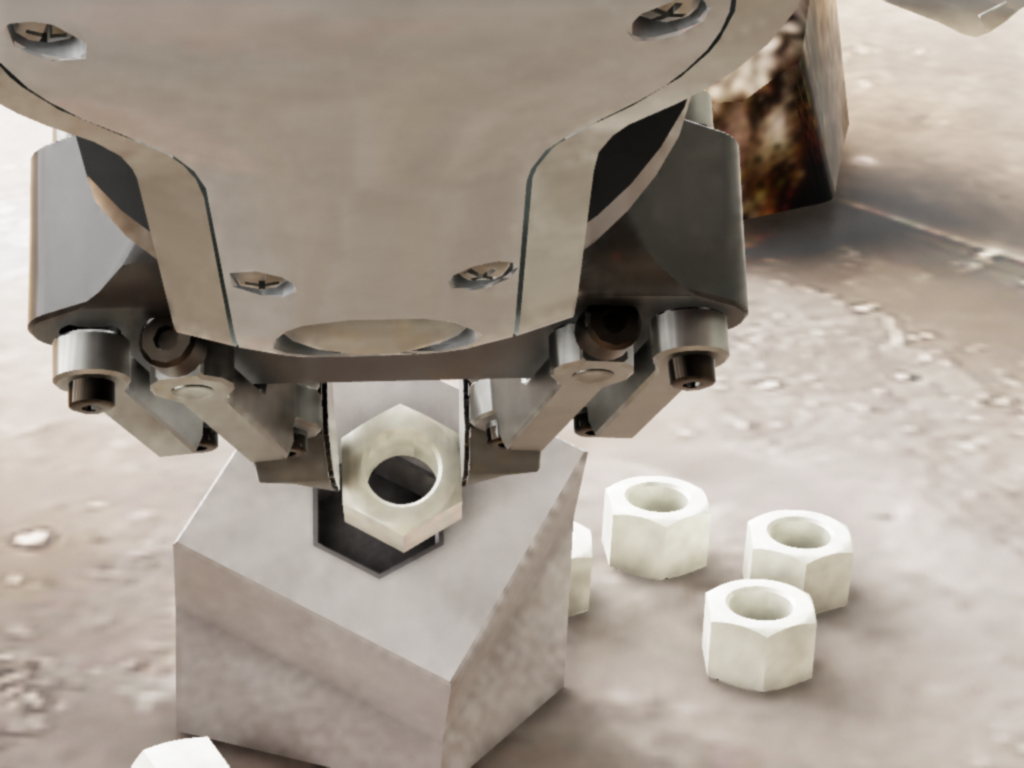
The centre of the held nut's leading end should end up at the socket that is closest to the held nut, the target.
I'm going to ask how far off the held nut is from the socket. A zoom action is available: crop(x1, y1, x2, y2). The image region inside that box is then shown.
crop(300, 390, 560, 650)
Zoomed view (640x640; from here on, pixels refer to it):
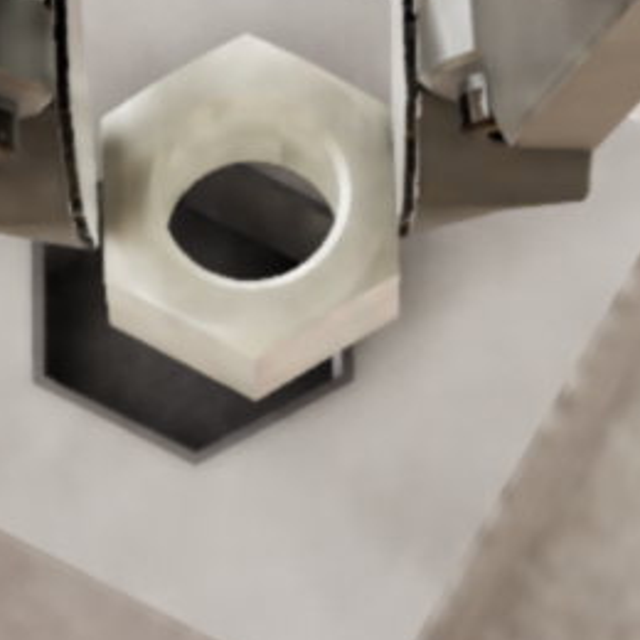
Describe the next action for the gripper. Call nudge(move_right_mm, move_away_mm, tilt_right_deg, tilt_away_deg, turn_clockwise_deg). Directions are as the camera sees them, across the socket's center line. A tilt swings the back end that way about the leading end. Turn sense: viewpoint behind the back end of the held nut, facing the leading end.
nudge(-3.8, -2.4, 2, 13, 0)
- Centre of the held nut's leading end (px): (252, 245)
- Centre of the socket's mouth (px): (191, 298)
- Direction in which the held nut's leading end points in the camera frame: [-0.02, 0.29, 0.96]
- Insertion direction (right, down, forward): [-0.08, 0.49, 0.87]
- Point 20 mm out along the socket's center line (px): (204, 161)
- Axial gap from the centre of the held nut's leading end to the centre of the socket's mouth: 4.1 mm
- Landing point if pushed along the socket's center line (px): (249, 272)
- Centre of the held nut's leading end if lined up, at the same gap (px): (194, 271)
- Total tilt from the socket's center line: 13°
